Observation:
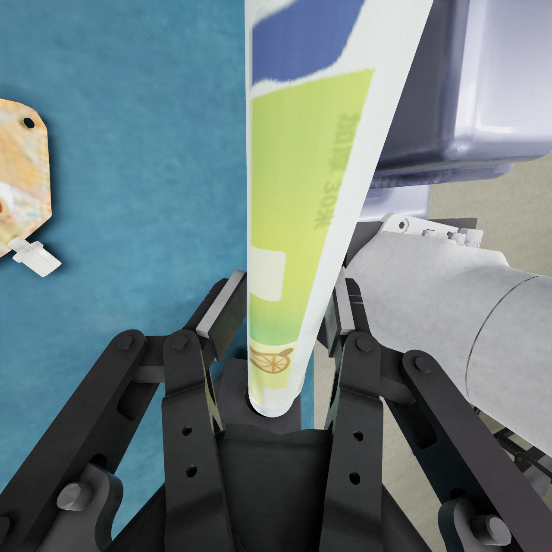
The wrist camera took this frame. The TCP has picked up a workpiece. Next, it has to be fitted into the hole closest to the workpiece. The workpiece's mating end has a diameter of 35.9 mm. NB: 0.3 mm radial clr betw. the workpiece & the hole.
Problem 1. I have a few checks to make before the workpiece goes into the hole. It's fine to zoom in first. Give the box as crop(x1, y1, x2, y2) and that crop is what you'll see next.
crop(140, 250, 370, 480)
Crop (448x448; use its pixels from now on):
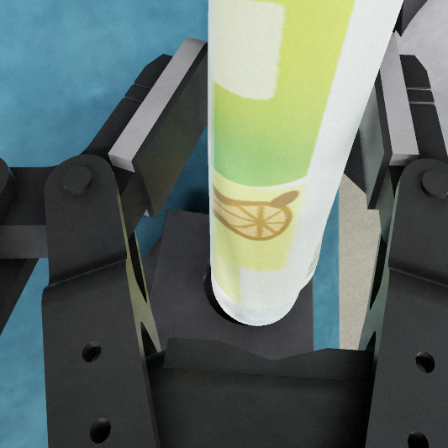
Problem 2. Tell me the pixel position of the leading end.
[255, 279]
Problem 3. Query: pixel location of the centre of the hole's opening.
[245, 280]
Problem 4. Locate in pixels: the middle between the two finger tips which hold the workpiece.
[284, 68]
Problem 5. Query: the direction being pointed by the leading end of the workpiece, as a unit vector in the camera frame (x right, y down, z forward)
[-0.07, 0.70, 0.71]
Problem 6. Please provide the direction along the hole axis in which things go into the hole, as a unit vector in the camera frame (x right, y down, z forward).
[-0.16, 0.72, 0.67]
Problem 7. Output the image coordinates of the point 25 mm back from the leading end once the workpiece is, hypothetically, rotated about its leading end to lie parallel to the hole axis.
[265, 250]
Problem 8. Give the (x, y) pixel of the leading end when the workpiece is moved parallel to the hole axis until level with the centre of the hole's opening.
[249, 298]
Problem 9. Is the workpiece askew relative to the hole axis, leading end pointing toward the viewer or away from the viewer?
away
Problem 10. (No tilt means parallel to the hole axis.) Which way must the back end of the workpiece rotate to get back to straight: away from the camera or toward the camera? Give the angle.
Away from the camera, 3.5°
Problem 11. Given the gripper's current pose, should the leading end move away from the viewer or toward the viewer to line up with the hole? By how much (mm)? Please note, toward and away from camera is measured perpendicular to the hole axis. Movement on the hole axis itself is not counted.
6.5 mm away
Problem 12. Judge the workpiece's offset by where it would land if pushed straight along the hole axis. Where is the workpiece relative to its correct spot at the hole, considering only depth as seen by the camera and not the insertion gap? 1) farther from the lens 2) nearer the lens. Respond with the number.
2
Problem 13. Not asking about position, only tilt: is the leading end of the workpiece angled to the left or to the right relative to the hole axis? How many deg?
4.0° right
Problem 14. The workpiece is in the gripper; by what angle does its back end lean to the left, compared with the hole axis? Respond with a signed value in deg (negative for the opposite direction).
4.0
